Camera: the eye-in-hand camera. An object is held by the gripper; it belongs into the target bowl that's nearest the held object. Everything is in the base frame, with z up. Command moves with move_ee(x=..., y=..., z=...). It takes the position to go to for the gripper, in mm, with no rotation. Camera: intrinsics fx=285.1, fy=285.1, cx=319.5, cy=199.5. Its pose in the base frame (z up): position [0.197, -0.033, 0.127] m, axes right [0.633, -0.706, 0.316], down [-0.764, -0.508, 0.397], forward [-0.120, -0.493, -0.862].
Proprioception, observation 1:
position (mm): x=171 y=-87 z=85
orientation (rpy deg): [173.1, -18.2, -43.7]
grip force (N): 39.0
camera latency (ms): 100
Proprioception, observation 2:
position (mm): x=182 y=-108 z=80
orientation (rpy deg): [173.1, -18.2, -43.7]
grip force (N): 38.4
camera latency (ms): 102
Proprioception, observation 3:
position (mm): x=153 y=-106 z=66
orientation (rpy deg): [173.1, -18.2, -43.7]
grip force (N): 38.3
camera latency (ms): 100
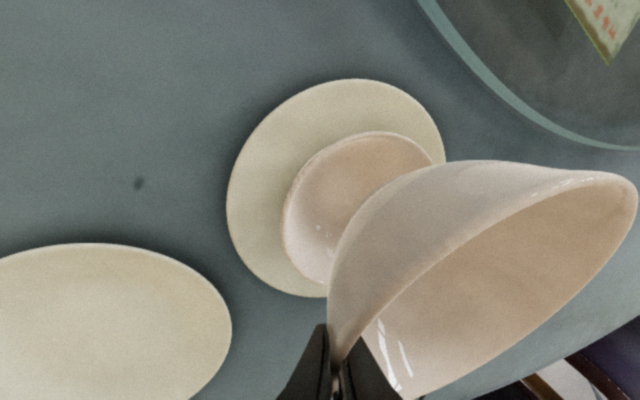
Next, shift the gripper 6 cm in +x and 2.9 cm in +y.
move_ee(x=213, y=-77, z=66)
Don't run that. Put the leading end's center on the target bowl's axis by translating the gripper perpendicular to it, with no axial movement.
move_ee(x=141, y=-127, z=66)
